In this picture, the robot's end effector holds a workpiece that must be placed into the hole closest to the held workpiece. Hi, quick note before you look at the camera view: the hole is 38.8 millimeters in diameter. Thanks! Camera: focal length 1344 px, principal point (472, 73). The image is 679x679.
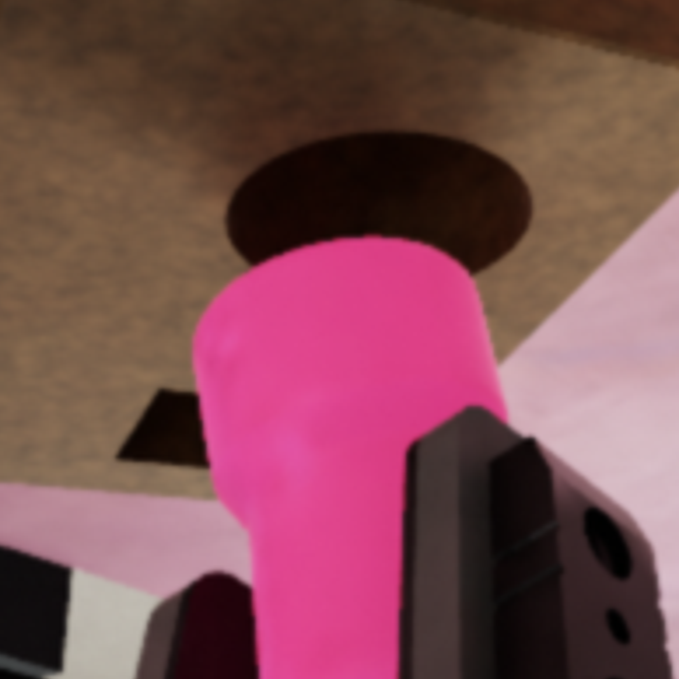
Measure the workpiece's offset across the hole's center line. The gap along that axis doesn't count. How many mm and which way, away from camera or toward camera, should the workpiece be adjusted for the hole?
6 mm away from the camera.

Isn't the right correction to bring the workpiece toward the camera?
No

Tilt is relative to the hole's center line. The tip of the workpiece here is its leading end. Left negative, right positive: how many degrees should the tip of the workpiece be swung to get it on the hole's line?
8.6°

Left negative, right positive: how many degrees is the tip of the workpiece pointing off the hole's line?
-8.6°

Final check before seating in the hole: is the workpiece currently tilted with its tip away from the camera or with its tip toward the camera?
It is tilted with its tip 4.4° away from the camera.

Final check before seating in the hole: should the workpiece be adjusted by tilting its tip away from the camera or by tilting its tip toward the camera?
It should be adjusted by tilting its tip 4.4° toward the camera.

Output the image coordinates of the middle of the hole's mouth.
(380, 221)

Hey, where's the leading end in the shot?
(335, 316)

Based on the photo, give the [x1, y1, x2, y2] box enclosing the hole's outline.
[226, 131, 532, 296]

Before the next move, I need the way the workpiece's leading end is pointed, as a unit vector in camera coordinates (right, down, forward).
[-0.24, -0.72, 0.65]

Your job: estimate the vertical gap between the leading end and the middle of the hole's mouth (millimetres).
16 mm

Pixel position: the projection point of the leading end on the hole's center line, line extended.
(386, 338)

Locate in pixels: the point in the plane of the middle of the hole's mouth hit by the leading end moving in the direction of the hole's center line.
(332, 196)

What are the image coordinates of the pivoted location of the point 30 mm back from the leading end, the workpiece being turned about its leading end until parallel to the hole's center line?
(342, 580)
